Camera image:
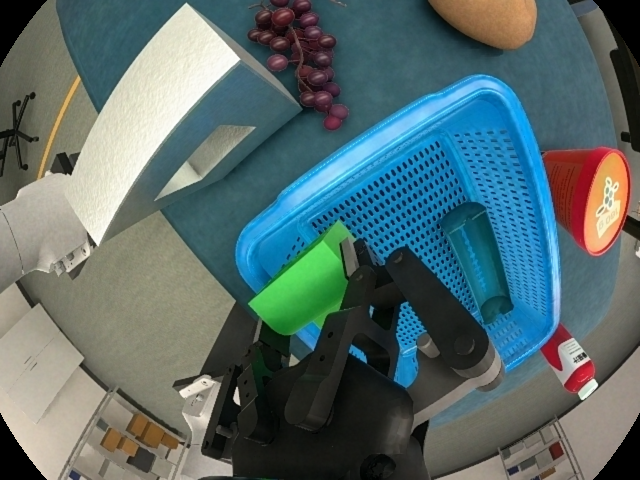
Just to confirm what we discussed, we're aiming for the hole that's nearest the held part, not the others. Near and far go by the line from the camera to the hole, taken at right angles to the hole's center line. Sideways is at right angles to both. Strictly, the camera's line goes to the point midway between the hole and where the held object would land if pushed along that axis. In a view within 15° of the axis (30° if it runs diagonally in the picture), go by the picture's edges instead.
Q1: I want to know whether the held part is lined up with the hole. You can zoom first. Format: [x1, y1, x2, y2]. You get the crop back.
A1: [80, 80, 420, 420]
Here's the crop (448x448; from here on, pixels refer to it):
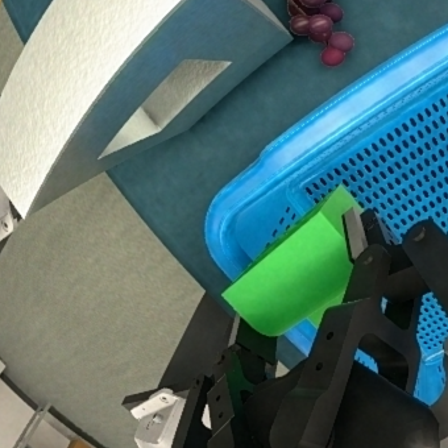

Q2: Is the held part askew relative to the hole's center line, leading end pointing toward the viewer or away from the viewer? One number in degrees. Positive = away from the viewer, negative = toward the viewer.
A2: 14

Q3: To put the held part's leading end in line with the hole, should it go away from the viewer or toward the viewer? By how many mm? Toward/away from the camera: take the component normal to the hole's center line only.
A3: Unclear from this view: somewhere between 2 mm away and 15 mm away. A closer look or another angle would help.

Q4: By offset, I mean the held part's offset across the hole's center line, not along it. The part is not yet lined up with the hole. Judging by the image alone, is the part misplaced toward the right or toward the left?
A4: Toward the right

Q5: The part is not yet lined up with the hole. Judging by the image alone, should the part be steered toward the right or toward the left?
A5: Toward the left

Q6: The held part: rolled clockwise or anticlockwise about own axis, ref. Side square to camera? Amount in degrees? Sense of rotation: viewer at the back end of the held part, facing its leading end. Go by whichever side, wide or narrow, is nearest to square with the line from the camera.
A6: Anticlockwise, 24 degrees

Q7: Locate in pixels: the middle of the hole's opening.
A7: [168, 103]

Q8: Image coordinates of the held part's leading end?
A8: [286, 234]

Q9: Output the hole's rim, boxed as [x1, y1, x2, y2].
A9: [97, 59, 232, 159]

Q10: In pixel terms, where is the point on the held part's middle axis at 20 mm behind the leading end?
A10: [312, 263]

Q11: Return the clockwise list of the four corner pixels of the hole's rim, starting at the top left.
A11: [184, 59], [232, 61], [160, 131], [97, 159]

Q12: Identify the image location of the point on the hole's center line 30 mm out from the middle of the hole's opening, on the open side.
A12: [205, 147]

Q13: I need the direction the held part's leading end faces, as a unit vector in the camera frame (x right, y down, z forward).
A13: [-0.66, -0.75, -0.06]

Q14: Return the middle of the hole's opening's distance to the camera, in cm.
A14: 17.5 cm

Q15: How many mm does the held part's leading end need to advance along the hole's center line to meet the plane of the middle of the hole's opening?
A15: 89 mm

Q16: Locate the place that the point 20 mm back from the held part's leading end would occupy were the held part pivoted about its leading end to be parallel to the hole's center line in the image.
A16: [310, 261]

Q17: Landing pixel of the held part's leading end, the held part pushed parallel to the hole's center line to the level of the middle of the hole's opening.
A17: [169, 95]
